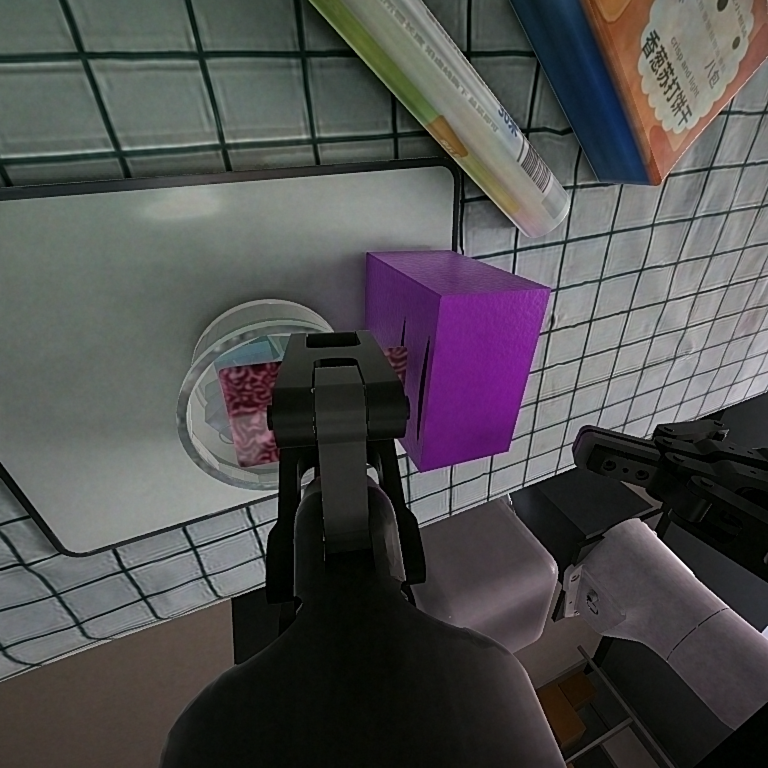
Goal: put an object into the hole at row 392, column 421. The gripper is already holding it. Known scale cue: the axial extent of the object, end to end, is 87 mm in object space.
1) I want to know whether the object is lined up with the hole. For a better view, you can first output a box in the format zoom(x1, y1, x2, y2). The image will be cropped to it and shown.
zoom(140, 260, 440, 560)
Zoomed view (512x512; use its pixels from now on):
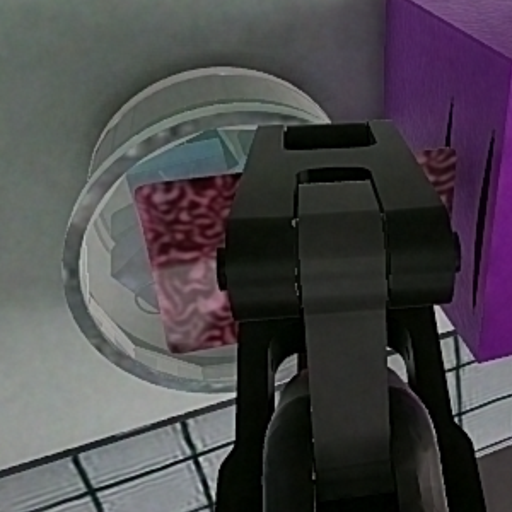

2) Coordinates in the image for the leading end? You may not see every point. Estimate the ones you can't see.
x=451, y=229

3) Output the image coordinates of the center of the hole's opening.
x=480, y=226

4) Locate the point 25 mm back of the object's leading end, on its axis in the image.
x=372, y=240

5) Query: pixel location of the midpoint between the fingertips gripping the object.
x=329, y=256

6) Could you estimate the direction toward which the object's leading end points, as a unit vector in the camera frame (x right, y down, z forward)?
[0.95, -0.13, 0.27]

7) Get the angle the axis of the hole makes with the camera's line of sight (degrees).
65

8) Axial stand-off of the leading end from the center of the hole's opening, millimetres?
5 mm

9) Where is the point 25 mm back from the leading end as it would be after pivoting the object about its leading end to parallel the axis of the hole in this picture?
x=374, y=241

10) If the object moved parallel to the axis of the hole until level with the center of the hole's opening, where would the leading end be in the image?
x=466, y=226

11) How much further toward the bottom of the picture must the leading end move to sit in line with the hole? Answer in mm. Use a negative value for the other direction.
1

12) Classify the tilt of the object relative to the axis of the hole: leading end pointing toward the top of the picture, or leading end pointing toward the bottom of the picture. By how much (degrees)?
1° down

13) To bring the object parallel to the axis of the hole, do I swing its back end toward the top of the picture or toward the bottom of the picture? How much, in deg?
1° down

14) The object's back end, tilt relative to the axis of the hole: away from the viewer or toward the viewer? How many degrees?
4° away

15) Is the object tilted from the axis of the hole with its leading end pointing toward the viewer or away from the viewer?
toward

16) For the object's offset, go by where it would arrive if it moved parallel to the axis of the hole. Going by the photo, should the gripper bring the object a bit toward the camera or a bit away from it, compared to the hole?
A bit toward the camera, 10 mm.

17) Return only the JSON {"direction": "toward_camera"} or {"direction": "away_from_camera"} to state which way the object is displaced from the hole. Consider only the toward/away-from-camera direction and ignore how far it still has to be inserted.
{"direction": "away_from_camera"}
